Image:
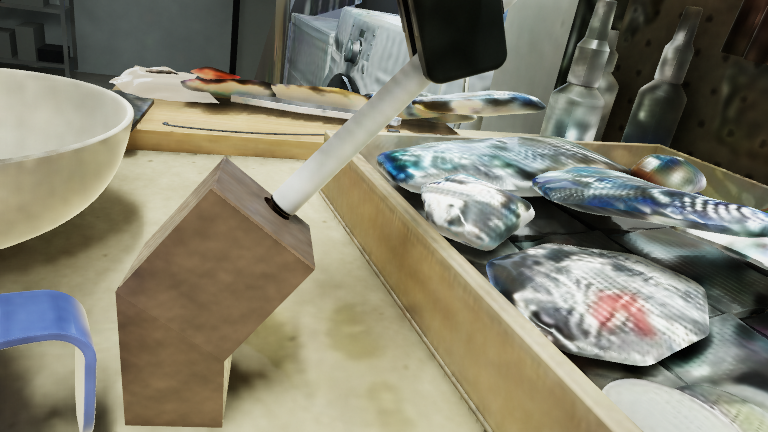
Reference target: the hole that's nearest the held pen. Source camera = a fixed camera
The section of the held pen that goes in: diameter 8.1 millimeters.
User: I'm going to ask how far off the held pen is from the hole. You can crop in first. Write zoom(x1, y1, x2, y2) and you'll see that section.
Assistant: zoom(250, 110, 390, 250)
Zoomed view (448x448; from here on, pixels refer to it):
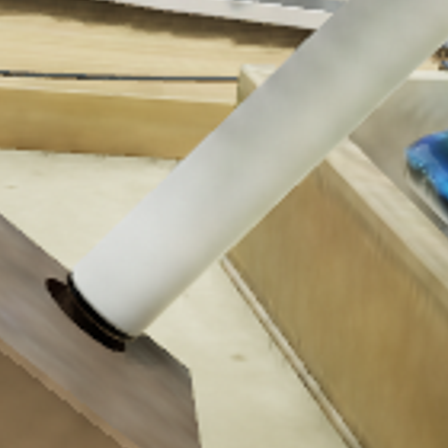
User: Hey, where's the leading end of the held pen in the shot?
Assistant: [96, 311]
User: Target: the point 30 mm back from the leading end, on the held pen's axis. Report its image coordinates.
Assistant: [347, 68]
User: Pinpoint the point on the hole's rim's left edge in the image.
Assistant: [46, 278]
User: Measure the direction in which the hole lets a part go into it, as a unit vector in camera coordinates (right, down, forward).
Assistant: [-0.70, 0.70, 0.13]
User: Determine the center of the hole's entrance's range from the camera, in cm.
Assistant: 14.5 cm
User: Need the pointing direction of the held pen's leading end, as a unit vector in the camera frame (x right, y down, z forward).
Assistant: [-0.73, 0.68, 0.12]
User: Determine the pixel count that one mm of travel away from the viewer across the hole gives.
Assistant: 3.0
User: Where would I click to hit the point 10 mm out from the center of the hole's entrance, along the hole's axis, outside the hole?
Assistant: [164, 232]
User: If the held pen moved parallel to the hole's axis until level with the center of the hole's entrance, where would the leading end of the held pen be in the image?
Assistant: [90, 318]
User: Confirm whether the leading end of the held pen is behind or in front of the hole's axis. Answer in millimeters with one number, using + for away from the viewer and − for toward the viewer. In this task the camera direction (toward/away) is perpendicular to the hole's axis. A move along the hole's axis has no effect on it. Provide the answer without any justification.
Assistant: 0.2
